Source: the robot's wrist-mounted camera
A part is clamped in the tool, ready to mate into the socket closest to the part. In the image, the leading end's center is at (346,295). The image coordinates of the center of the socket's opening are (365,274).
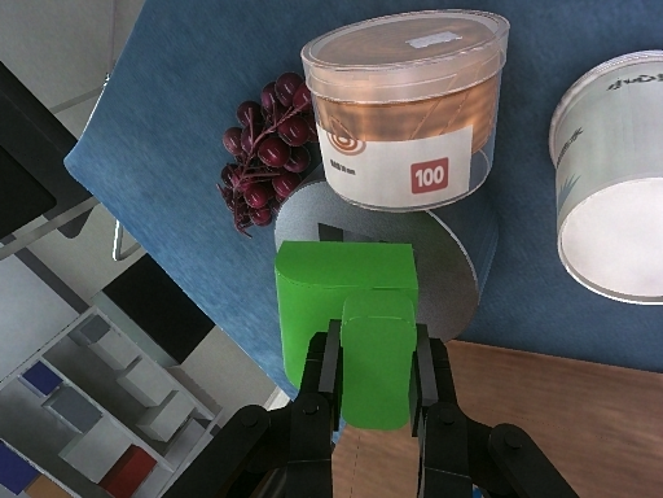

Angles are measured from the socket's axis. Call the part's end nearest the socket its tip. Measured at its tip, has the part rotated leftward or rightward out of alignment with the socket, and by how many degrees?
Leftward, 14°

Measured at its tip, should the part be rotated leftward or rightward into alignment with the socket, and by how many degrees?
Rightward, 14°

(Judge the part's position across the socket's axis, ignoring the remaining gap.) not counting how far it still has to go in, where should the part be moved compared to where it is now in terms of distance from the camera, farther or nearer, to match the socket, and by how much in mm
farther, 26 mm

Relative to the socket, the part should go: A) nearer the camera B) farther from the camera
B

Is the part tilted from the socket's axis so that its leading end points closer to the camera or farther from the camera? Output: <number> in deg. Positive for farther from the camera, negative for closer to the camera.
22

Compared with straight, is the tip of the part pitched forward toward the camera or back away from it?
The tip is pitched back away from the camera.

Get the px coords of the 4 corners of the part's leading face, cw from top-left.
(282,240), (411,243), (403,345), (291,339)

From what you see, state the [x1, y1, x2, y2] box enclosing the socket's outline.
[317, 222, 419, 323]

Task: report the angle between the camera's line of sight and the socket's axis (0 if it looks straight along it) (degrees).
50°

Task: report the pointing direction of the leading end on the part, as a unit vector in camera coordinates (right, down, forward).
[0.10, -0.46, 0.88]

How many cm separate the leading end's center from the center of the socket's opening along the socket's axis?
4.0 cm

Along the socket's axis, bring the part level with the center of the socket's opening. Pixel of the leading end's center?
(376,247)

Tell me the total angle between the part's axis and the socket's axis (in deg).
26°
